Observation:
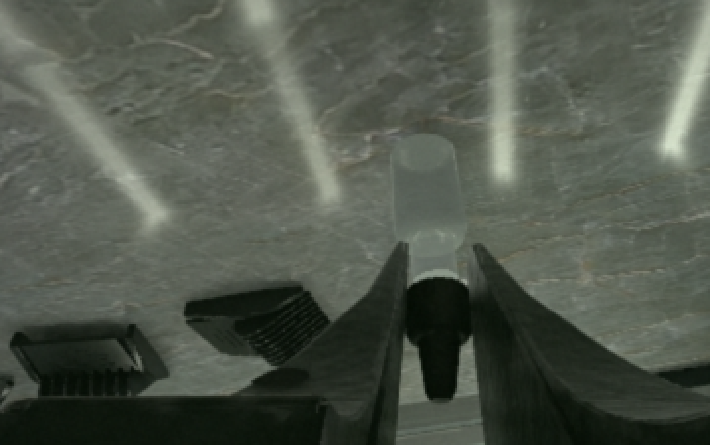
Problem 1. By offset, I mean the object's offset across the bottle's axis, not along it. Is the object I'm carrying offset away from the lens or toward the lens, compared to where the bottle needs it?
It's offset toward the lens.
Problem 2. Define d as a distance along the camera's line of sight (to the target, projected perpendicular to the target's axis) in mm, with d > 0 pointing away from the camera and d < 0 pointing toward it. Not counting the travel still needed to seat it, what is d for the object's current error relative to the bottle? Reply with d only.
-5
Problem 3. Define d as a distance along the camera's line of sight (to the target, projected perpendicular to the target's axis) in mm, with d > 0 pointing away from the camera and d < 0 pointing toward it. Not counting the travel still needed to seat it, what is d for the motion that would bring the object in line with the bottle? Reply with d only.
5
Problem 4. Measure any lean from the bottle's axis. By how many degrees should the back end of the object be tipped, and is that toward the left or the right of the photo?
4°, toward the right.
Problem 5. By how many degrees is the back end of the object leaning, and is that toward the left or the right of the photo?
4°, toward the left.
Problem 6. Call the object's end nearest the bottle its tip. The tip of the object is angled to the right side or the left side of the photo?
It is angled to the right side.
